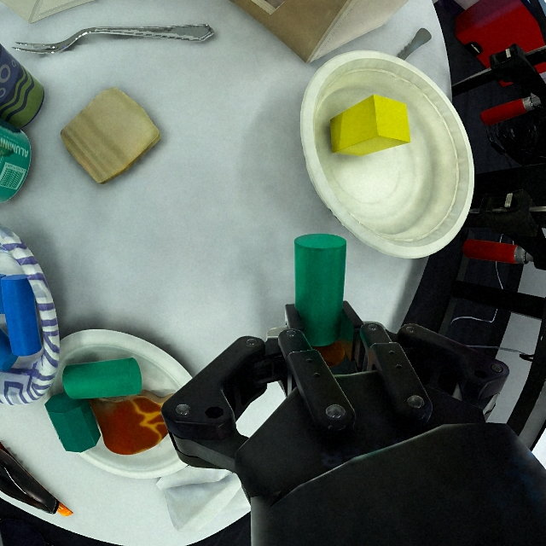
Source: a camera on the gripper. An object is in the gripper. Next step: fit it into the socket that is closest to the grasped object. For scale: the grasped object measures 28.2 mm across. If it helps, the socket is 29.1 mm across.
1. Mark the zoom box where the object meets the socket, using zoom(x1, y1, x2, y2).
zoom(210, 220, 430, 440)
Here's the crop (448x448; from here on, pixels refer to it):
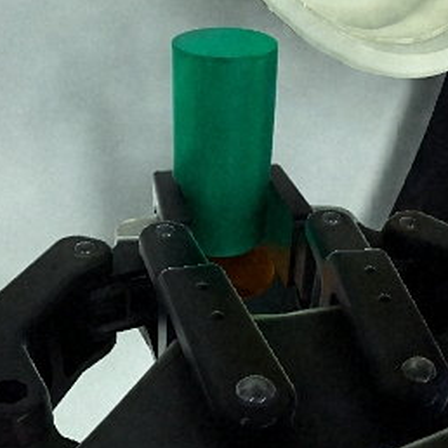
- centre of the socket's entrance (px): (226, 266)
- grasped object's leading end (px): (219, 229)
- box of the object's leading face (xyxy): [173, 204, 265, 257]
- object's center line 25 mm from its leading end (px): (222, 157)
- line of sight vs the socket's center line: 50.3 degrees
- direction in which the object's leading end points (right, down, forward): [0.04, 0.92, 0.39]
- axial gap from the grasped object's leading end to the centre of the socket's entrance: 8 mm
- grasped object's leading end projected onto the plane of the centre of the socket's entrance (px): (218, 249)
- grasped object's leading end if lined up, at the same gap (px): (227, 246)
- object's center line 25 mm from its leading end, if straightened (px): (223, 158)

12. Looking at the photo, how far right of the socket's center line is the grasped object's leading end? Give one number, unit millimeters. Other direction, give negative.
-3

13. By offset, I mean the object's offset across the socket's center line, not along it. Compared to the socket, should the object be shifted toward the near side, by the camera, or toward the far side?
Toward the near side, 8 mm.

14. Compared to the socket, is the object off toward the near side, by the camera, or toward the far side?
Toward the far side, 8 mm.
